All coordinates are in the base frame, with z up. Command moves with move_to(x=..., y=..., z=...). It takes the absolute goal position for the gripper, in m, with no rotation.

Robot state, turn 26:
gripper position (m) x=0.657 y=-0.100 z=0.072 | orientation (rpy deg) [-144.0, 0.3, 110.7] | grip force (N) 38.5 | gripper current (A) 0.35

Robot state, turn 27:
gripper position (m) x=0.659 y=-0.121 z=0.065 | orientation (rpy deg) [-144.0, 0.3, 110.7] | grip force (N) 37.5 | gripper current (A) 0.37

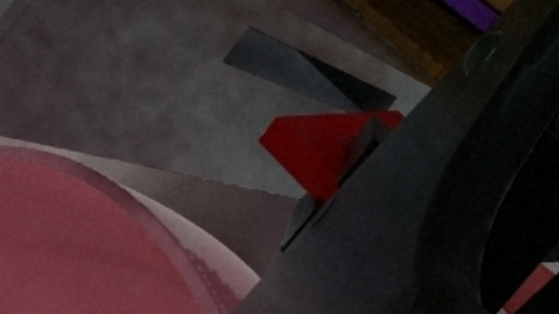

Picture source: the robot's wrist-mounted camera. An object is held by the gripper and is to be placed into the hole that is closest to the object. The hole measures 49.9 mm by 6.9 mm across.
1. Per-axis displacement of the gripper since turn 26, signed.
x=0.002 y=-0.021 z=-0.007
